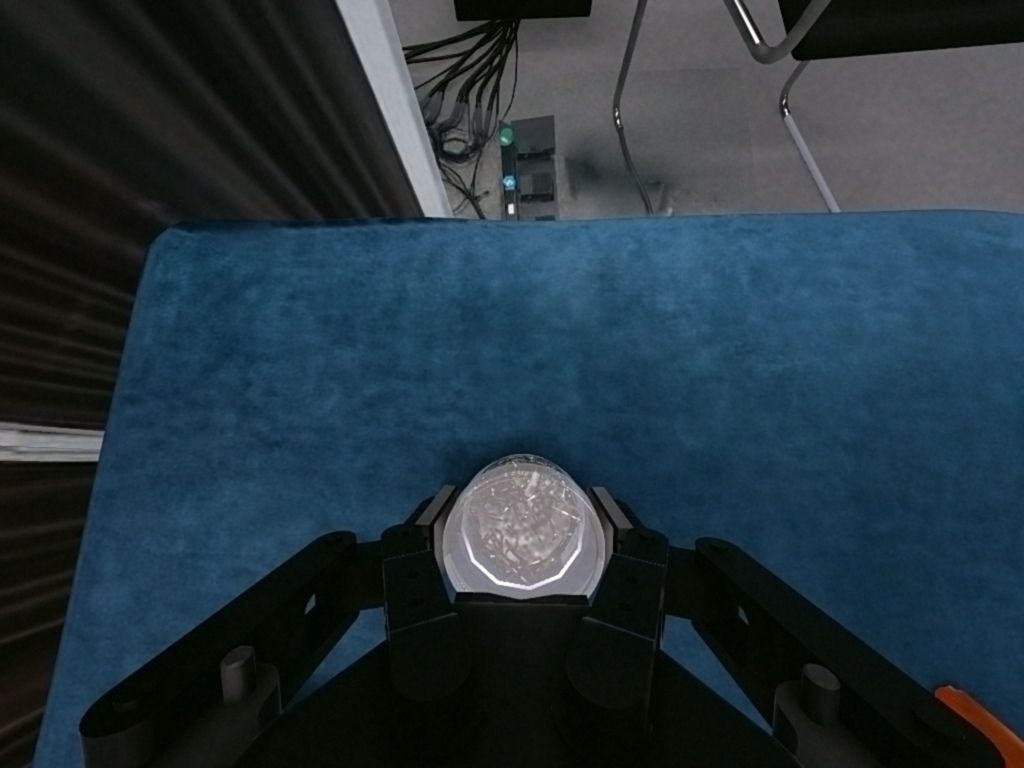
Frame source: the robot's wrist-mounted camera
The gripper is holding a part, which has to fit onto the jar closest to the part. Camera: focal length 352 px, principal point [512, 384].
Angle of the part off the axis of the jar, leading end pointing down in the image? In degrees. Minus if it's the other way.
-15
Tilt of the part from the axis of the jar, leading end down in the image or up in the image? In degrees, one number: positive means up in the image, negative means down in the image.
15
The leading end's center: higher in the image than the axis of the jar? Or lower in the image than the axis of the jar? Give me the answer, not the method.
lower
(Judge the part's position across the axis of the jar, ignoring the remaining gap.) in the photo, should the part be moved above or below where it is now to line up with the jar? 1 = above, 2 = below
1
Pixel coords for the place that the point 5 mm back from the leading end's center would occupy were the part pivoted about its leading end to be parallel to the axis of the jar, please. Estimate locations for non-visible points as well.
[523, 541]
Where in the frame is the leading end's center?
[523, 537]
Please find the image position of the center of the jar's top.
[522, 522]
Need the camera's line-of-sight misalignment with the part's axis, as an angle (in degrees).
28°
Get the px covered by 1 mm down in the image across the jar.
2.6
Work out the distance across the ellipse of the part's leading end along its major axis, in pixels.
153 px
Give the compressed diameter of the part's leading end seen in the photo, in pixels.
146 px
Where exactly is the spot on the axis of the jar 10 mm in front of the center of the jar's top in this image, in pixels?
[522, 527]
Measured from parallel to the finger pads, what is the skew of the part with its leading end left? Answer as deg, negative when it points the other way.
0
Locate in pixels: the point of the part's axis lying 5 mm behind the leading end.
[523, 544]
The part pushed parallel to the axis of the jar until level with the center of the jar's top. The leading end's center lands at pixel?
[523, 530]
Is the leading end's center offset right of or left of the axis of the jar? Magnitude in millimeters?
0 mm
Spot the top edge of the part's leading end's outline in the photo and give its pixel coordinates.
[522, 463]
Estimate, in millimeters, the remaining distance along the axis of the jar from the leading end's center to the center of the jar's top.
Can't tell exactly from nearly end-on: roughly 1 to 17 mm. A side view would help.
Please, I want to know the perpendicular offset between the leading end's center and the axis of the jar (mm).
3 mm
